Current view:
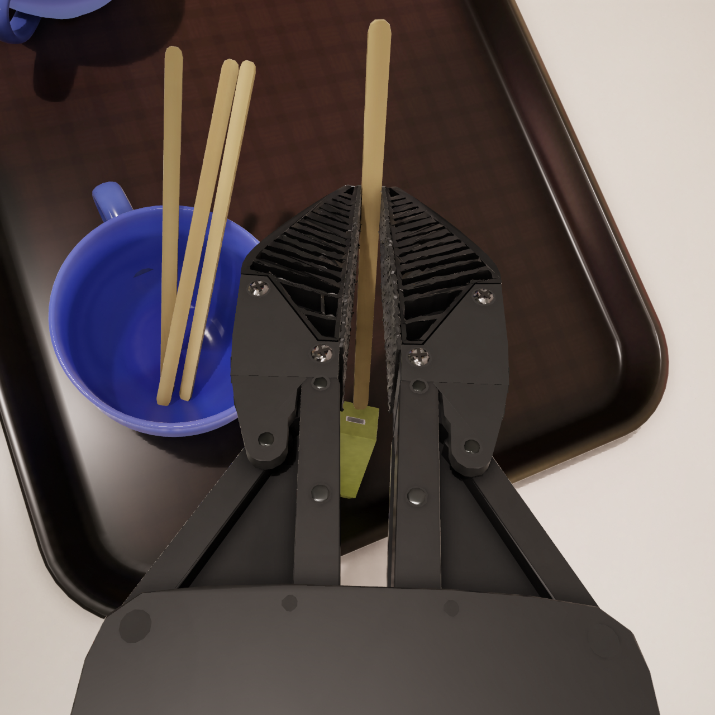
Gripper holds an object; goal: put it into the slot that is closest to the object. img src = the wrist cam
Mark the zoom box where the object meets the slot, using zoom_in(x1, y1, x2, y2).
zoom_in(330, 350, 430, 450)
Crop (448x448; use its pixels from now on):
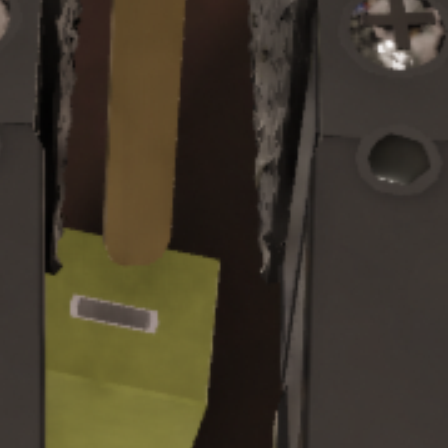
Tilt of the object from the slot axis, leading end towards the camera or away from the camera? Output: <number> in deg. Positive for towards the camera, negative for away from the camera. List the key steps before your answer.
If it were straight, the object would be seen about 42° from end-on
It's seen about 42° from end-on
Its back end leans 42 - 42 = 0°
Final answer: 0
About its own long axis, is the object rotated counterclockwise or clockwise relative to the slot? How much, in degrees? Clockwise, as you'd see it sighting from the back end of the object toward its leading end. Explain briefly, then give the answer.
Across its leading end, its midline runs from [107, 263] to [163, 257]
Matched to the slot, that would run from [106, 257] to [164, 263]
So it's rolled about 14° counterclockwise
Final answer: 14° counterclockwise
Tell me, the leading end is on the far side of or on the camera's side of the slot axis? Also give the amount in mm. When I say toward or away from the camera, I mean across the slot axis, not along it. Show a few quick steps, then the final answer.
Leading end at [135, 260], slot at [114, 313]
Gap along the axis ≈ 8.1 mm
Pushed straight in, it lands at [117, 317]
Its miss has a component of 2.4 px towards the camera
Scale that way ≈ 8.53 px/mm
Offset = 2.4 / 8.53 = 0.3 mm
Final answer: 0.3 mm to the camera's side
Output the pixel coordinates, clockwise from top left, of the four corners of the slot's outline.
[78, 297], [152, 312], [150, 330], [75, 315]
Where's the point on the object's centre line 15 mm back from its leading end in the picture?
[141, 139]
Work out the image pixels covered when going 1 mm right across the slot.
11.2
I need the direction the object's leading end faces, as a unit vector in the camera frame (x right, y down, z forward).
[-0.03, 0.73, 0.68]
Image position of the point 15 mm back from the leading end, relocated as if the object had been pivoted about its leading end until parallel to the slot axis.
[171, 147]
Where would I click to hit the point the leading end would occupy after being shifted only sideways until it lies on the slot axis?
[132, 256]
